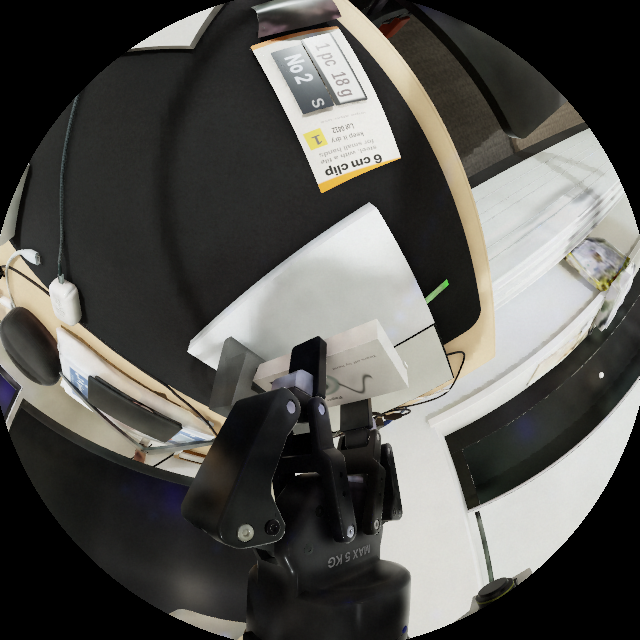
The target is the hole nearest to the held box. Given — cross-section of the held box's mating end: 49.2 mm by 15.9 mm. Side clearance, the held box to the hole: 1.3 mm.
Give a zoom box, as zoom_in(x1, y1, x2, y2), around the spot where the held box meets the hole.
zoom_in(210, 280, 430, 500)
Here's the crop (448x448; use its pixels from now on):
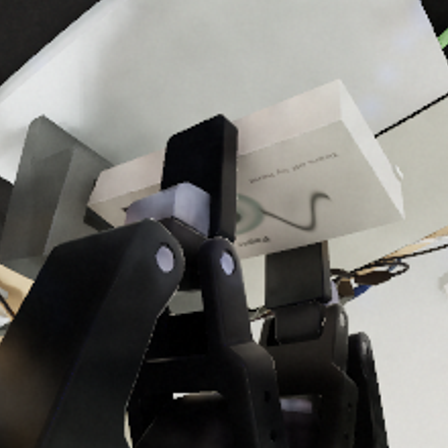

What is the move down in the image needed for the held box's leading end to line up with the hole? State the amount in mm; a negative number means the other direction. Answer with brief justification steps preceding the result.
Leading end at [138, 225], hole at [138, 230]
Gap along the axis ≈ 2.7 mm
Pushed straight in, it lands at [133, 226]
Its miss has a component of 4.8 px up in the image
Scale that way ≈ 2.58 px/mm
Offset = 4.8 / 2.58 = 1.9 mm
Answer: 1.9

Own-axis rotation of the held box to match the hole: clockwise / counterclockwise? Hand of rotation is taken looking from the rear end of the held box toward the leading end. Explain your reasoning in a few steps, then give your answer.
Across its leading end, its midline runs from [133, 242] to [143, 208]
Matched to the hole, that would run from [135, 243] to [142, 207]
So it's rolled about 7° clockwise
Answer: counterclockwise

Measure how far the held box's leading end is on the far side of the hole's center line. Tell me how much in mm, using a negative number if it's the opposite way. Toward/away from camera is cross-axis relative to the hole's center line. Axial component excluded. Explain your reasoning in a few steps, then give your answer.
Leading end at [138, 225], hole at [138, 230]
Gap along the axis ≈ 2.7 mm
Pushed straight in, it lands at [133, 226]
Its miss has a component of 3.9 px toward the camera
Scale that way ≈ 1.78 px/mm
Offset = 3.9 / 1.78 = 2.2 mm
Answer: -2.2

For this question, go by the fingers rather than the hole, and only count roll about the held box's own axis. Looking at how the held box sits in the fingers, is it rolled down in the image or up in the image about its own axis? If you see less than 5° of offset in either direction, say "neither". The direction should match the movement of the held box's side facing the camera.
up

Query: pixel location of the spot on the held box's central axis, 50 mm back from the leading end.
[249, 195]

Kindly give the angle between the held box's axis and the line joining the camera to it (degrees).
46°

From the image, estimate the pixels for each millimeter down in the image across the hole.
2.6

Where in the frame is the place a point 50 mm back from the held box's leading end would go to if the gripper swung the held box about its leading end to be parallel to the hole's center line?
[250, 196]

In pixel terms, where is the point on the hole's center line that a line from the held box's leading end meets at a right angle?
[143, 228]
